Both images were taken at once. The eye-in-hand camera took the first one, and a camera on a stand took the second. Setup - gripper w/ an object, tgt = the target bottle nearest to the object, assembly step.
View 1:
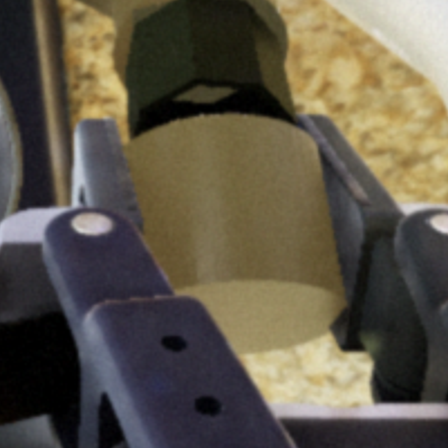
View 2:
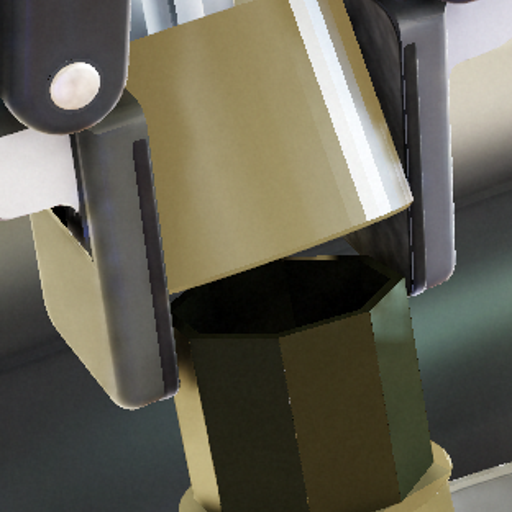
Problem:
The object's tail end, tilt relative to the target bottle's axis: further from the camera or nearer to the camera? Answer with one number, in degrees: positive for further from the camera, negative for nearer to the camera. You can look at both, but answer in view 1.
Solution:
18

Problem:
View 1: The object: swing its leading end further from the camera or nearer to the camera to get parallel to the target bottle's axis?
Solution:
Further

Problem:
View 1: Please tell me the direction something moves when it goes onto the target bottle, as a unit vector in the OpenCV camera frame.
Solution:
[0.06, -0.66, 0.75]

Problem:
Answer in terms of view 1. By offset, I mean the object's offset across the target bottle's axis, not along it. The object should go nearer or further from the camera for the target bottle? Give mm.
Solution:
Nearer, 0.6 mm.

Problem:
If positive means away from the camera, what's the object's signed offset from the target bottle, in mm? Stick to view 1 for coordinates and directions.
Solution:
+0.6 mm

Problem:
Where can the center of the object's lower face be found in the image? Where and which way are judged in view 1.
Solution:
(211, 164)

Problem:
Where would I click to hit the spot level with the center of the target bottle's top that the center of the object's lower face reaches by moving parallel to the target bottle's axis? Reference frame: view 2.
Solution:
(281, 292)

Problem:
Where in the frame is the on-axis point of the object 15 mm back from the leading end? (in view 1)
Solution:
(223, 253)

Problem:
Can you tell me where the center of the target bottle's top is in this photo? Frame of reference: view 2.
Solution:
(281, 295)

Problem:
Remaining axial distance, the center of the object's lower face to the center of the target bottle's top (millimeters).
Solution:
4.6 mm

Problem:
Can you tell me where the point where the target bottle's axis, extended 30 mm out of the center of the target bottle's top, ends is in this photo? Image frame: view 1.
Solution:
(233, 290)

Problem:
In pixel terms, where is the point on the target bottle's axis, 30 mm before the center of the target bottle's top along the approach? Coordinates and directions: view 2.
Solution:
(233, 26)

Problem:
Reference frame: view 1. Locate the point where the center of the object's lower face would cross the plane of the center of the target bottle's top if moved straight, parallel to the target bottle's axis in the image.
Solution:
(209, 143)

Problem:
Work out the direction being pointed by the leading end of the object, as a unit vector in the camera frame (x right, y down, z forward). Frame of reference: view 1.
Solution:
[0.00, -0.86, 0.52]

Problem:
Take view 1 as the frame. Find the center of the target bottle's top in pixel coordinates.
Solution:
(212, 140)

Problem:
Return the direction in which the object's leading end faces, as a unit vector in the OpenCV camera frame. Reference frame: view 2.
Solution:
[0.32, 0.94, 0.10]

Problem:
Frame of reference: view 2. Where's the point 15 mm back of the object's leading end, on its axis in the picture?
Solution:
(227, 121)

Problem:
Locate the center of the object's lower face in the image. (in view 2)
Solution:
(274, 252)
